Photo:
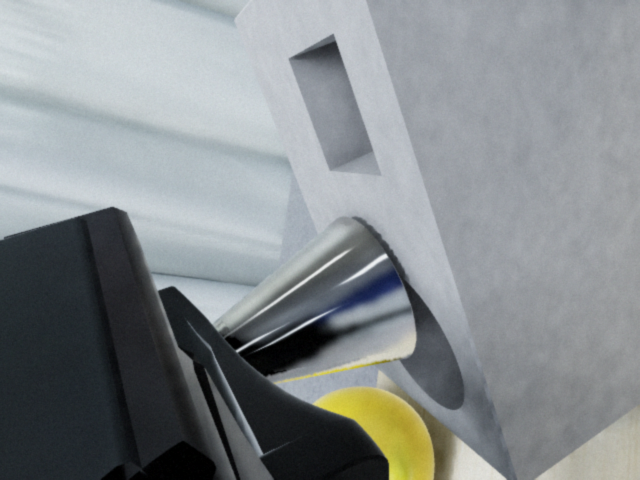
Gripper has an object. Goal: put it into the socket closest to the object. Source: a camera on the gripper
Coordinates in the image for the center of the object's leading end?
(369, 287)
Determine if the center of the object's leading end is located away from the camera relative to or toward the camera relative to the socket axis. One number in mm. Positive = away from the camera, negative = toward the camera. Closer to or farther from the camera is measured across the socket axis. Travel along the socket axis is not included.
0.0
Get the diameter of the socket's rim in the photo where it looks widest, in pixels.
166 px
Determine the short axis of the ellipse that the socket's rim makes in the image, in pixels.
53 px
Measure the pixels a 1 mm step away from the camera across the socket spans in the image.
1.2
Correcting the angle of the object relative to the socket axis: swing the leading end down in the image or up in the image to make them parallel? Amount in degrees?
Up, 2°
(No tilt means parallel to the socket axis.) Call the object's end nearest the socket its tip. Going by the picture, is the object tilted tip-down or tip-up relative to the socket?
tip-down
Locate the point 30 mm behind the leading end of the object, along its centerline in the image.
(269, 336)
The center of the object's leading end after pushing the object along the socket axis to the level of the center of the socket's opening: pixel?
(380, 282)
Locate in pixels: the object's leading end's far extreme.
(350, 302)
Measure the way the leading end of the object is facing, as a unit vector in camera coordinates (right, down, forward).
[0.87, -0.38, 0.31]
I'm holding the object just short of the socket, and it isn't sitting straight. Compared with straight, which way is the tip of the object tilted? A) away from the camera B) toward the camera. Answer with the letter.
A
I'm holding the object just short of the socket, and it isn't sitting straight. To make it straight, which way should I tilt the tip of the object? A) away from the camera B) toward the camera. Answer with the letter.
B
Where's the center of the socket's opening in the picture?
(411, 336)
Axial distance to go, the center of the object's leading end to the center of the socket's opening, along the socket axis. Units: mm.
3.4 mm
